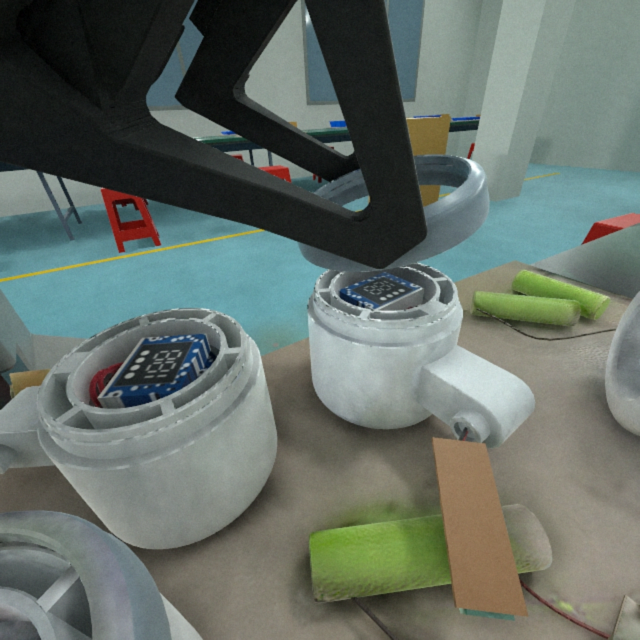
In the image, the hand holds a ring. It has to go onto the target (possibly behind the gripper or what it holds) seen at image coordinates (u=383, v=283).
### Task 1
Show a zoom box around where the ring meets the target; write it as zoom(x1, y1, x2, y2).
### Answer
zoom(190, 70, 490, 370)
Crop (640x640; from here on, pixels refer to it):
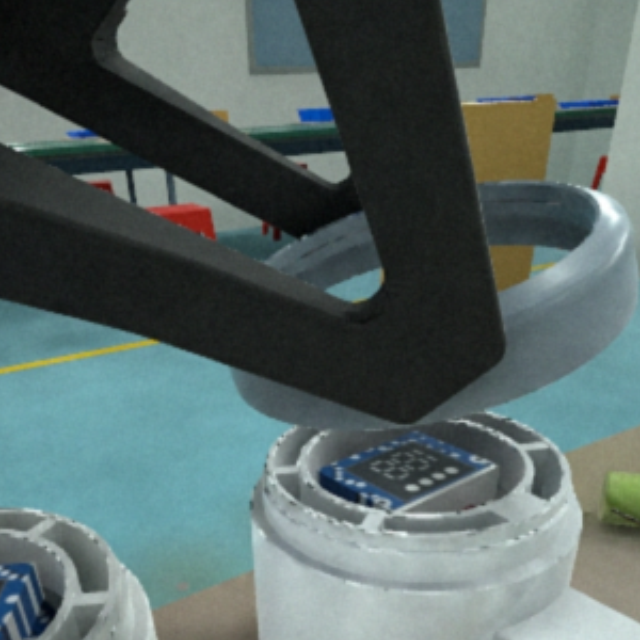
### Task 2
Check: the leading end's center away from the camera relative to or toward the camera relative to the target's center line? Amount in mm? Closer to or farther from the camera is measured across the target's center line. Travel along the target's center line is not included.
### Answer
toward, 1 mm
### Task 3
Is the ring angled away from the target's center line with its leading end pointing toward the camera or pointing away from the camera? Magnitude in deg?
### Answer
away, 9°
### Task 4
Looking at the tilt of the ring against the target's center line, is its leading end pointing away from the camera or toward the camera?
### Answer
away
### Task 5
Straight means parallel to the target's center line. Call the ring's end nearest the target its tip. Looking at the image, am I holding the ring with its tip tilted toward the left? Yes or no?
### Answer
No
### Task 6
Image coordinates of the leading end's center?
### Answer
[417, 322]
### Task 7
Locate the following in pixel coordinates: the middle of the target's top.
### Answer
[412, 455]
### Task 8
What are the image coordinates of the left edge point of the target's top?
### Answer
[266, 448]
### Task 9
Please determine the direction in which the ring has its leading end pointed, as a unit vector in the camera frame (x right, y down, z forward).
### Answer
[0.28, 0.74, 0.61]
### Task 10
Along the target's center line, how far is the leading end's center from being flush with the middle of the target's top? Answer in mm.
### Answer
23 mm
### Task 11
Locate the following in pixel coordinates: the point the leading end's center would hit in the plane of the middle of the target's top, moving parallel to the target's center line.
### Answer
[408, 456]
